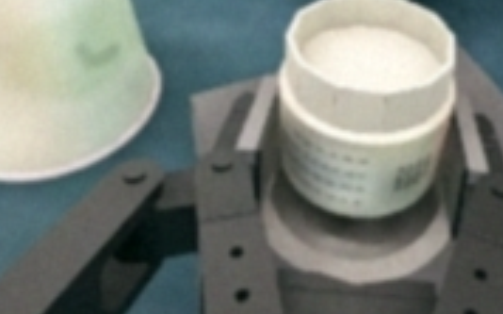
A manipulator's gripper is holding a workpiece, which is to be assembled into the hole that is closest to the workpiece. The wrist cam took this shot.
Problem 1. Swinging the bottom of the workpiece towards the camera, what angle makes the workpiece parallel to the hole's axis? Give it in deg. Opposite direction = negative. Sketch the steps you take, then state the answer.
Bottom at [359, 152]
30 mm back along its center line: [368, 76]
If it were straight, that would be at [368, 83]
The difference has a component of 7.5 px away from the camera
At about 2.5 px/mm, that's 7.5 / 2.5 = 3.0 mm
Its rear end leans asin(3.0 / 30) = 6° that way, so its bottom points towards the camera
So: -6
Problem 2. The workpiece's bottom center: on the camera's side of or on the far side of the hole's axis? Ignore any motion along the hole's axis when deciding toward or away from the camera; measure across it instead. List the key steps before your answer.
Bottom at [359, 152], hole at [356, 173]
Gap along the axis ≈ 2.9 mm
Pushed straight in, it lands at [358, 157]
Its miss has a component of 15.3 px away from the camera
Scale that way ≈ 2.74 px/mm
Offset = 15.3 / 2.74 = 5.6 mm
So: far side
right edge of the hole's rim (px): [442, 184]
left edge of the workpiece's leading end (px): [283, 142]
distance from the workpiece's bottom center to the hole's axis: 5.6 mm
